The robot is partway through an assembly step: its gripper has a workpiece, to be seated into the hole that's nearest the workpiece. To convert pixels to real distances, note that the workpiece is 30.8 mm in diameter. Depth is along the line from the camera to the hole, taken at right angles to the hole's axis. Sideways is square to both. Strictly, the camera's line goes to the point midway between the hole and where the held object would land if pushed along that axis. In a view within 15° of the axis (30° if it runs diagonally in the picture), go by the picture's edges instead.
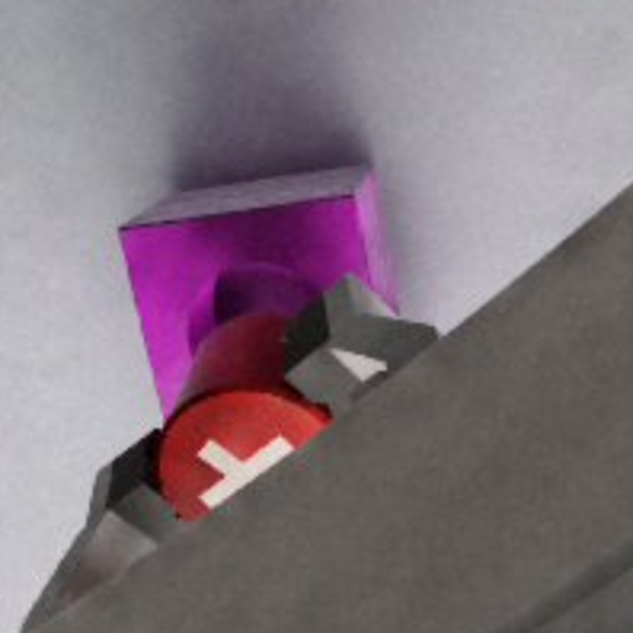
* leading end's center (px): (271,386)
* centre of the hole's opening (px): (262,338)
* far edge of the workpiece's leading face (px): (234,448)
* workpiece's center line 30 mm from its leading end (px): (251,471)
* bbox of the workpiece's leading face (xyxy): [190, 310, 354, 457]
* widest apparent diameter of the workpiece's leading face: 166 px
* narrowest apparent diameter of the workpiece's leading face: 146 px
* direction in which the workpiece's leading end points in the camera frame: [0.09, -0.26, 0.96]
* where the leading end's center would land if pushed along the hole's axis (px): (285,360)
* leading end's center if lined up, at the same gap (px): (246,363)
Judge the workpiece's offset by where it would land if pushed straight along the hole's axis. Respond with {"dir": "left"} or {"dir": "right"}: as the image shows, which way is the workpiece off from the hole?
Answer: {"dir": "right"}
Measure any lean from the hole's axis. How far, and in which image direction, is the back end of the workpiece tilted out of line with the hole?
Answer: 7° to the right
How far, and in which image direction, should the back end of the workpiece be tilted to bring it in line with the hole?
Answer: 7° to the left
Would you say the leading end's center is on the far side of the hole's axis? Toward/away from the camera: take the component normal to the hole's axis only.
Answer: yes
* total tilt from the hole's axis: 7°
